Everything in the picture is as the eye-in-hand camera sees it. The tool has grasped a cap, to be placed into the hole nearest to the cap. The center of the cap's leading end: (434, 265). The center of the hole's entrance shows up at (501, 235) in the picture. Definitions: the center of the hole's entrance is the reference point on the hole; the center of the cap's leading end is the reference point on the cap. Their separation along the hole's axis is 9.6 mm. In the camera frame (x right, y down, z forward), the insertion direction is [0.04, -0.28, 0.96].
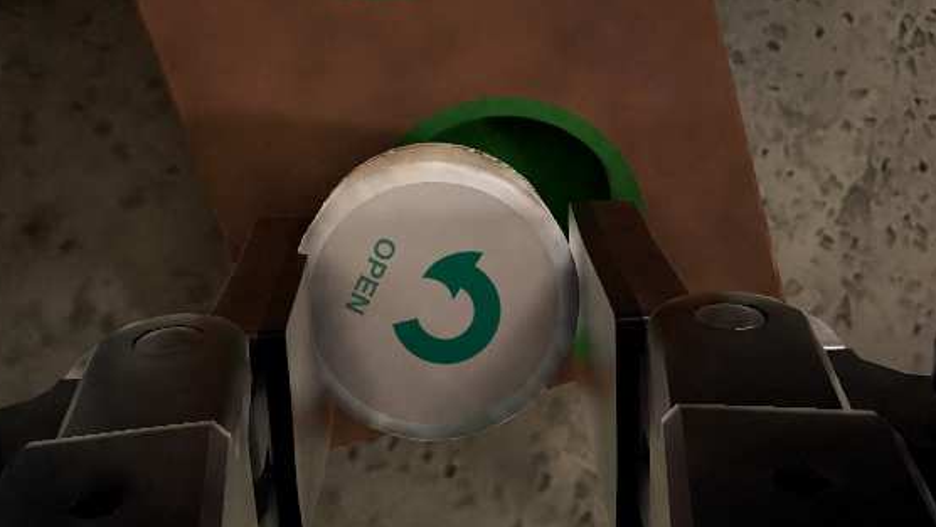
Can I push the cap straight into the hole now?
No. Tilt the cap's tail end 6.5 deg farther from the camera, pivoting on its leading end. Move the cap 8.8 mm right and 0.6 mm closer to the camera. Then slide it straight in.

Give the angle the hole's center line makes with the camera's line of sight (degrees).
15.0 deg

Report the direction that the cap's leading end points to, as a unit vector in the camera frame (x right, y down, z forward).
[0.04, -0.17, 0.98]

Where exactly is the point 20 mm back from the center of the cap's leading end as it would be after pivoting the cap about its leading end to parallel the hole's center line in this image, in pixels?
(431, 319)

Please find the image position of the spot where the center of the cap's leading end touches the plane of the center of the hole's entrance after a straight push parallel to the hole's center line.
(435, 244)

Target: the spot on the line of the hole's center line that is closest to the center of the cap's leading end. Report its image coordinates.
(505, 255)
